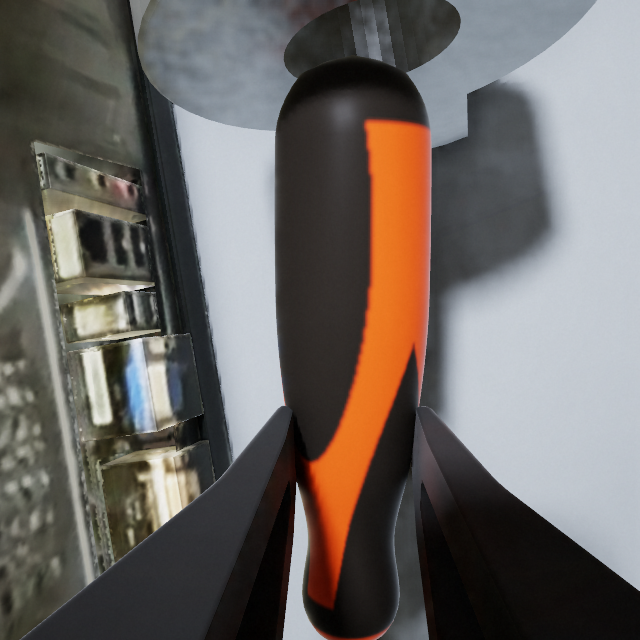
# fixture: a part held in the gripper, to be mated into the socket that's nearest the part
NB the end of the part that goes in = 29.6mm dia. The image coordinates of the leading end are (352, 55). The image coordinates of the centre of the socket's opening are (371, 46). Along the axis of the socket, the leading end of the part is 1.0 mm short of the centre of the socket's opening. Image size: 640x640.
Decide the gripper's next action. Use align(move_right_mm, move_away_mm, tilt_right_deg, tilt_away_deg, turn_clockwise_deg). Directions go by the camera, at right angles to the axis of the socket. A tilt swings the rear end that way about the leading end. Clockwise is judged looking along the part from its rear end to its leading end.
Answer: align(3.5, 0.3, 10, -10, 0)
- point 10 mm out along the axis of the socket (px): (380, 99)
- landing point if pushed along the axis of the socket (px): (352, 50)
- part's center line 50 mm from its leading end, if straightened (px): (397, 321)
